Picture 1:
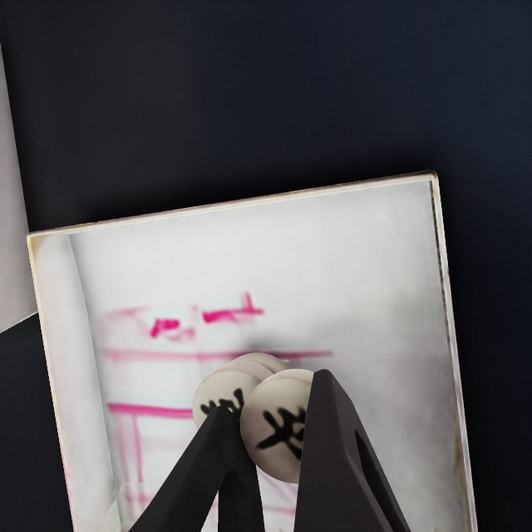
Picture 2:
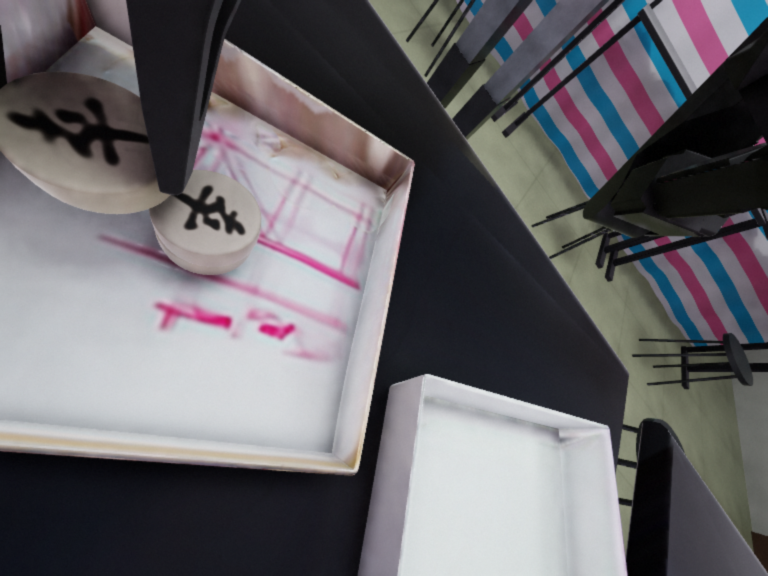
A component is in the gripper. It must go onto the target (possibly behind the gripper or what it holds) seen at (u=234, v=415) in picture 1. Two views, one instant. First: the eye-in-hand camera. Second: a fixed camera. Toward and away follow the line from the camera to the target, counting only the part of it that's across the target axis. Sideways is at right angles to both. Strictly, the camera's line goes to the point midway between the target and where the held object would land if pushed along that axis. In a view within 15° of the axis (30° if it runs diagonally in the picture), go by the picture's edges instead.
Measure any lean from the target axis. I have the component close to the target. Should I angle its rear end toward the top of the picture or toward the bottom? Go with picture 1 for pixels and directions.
Bottom

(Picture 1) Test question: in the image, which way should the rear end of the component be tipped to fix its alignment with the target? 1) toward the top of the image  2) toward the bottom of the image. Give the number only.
2

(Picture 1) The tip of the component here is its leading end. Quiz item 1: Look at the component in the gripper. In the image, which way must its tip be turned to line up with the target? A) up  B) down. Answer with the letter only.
A

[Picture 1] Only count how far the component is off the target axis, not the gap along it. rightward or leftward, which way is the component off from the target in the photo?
rightward

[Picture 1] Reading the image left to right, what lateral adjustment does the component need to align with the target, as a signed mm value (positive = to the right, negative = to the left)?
-20 mm

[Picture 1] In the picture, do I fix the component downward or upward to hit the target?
Fix it downward in the picture.

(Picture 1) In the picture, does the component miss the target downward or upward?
It misses upward in the picture.
